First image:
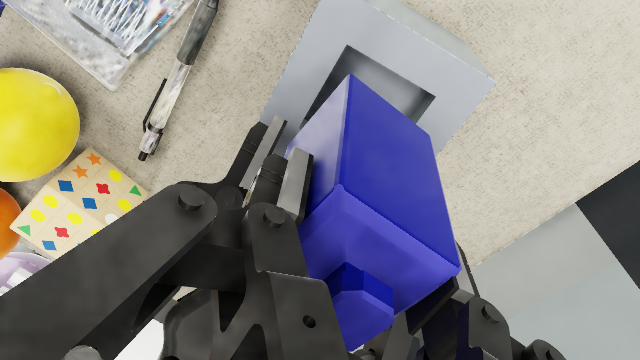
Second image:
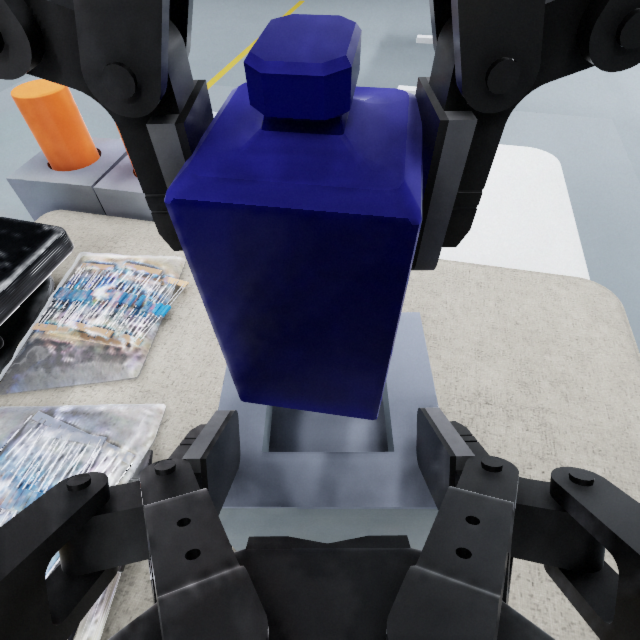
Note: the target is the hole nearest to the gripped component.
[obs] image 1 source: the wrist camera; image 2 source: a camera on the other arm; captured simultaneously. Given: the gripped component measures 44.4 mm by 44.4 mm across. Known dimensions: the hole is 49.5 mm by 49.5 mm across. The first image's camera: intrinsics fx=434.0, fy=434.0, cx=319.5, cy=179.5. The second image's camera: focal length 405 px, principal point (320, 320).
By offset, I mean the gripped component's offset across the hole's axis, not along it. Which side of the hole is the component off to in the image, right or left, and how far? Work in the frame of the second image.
Left, 3.1 mm
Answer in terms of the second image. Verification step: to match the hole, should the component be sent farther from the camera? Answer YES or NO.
YES
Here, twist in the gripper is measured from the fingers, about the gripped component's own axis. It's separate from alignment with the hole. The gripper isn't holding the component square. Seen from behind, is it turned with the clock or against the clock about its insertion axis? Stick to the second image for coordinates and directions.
It's turned with the clock.
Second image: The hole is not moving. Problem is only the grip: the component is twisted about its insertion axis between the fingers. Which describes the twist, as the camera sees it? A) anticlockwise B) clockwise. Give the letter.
B
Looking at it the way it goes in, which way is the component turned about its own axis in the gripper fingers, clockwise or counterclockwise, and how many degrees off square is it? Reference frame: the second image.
10° clockwise
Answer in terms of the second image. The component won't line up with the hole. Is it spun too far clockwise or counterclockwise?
It's spun 9° too far clockwise.
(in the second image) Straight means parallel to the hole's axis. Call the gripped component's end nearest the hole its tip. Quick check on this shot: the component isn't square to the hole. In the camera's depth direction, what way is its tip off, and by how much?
Away from the camera, 3°
